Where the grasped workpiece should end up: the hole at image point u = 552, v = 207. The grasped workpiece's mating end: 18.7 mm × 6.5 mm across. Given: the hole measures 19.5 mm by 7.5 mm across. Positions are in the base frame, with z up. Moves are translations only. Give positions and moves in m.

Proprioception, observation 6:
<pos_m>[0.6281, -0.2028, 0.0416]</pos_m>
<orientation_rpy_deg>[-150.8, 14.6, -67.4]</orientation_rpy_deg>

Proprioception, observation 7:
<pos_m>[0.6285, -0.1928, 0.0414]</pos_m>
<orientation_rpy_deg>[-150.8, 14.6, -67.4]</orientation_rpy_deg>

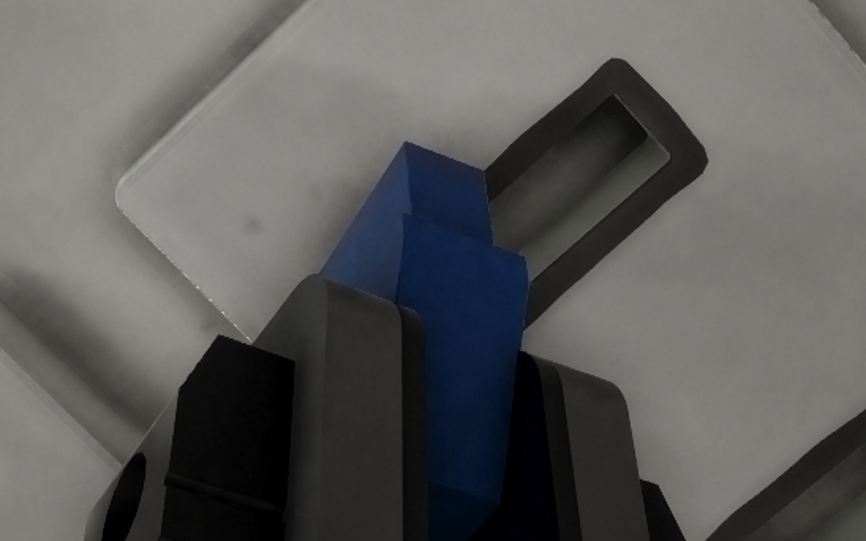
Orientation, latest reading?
[-150.8, 14.6, -67.4]

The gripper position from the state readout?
[0.6285, -0.1928, 0.0414]

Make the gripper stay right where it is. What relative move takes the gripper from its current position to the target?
[0.0000, 0.0000, 0.0000]
